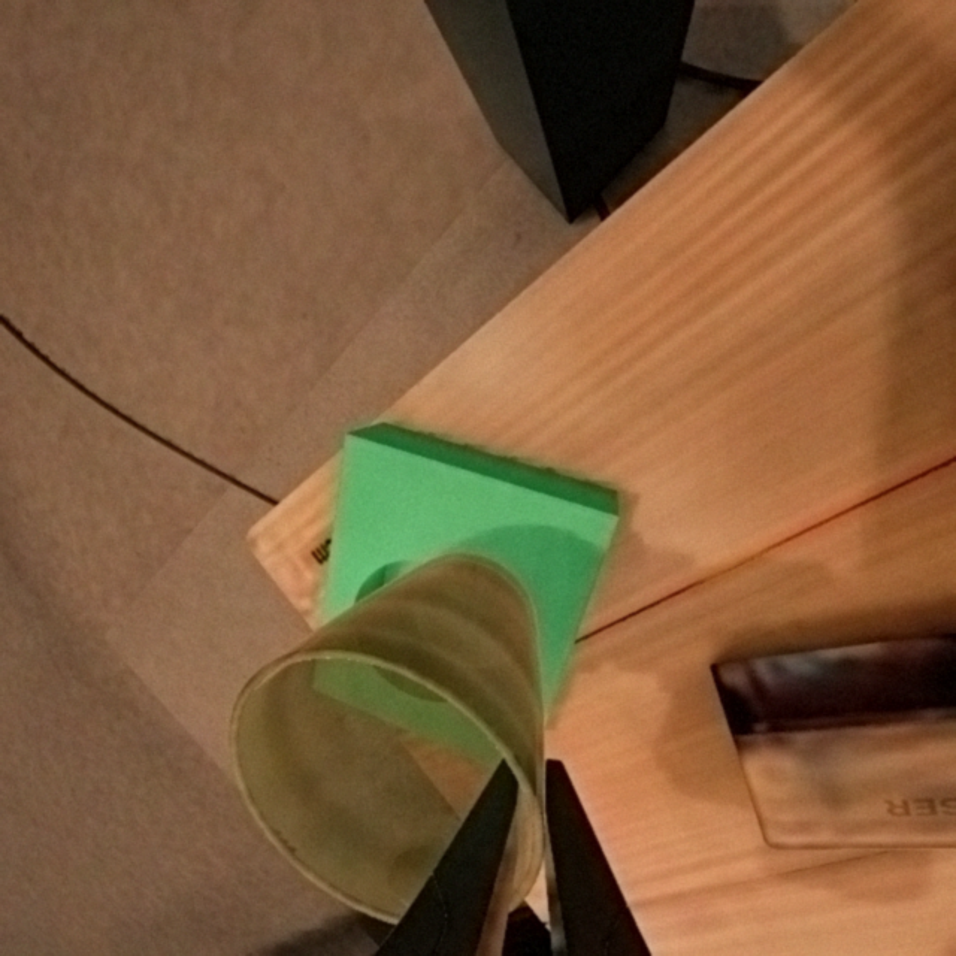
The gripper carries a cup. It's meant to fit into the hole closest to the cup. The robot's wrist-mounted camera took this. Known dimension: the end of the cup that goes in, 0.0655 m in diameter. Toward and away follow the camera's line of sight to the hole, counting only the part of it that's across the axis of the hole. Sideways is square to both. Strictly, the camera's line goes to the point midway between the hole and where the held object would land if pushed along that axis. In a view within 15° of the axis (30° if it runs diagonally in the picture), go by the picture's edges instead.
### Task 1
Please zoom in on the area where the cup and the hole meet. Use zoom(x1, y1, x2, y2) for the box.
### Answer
zoom(240, 310, 790, 860)
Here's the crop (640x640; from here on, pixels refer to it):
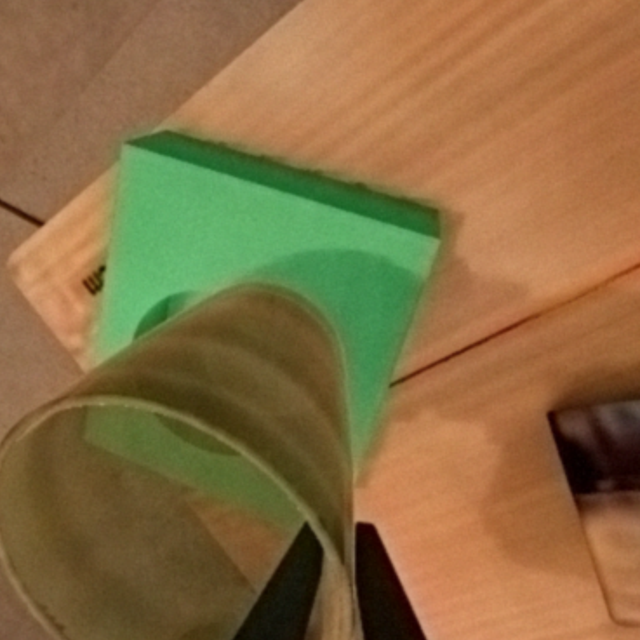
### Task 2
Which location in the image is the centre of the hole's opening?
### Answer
[214, 376]
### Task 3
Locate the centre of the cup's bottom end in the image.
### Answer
[267, 350]
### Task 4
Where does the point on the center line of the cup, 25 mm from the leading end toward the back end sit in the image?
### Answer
[244, 395]
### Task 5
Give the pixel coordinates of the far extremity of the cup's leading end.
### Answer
[235, 402]
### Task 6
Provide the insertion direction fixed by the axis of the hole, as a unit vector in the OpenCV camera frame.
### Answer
[0.27, -0.25, 0.93]
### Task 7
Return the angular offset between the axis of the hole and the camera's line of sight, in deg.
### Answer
41
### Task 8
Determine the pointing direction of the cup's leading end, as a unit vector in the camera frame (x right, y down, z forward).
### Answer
[0.27, -0.26, 0.93]
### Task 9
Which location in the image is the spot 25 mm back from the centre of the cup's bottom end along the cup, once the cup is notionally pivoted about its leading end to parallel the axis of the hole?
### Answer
[244, 394]
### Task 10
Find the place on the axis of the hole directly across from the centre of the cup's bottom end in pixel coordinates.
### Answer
[209, 383]
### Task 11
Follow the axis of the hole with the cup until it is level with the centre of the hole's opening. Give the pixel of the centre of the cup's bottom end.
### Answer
[271, 343]
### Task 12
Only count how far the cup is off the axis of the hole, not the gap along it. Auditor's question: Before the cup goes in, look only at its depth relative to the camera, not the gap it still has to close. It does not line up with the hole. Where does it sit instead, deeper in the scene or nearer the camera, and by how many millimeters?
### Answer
Nearer the camera, 26 mm
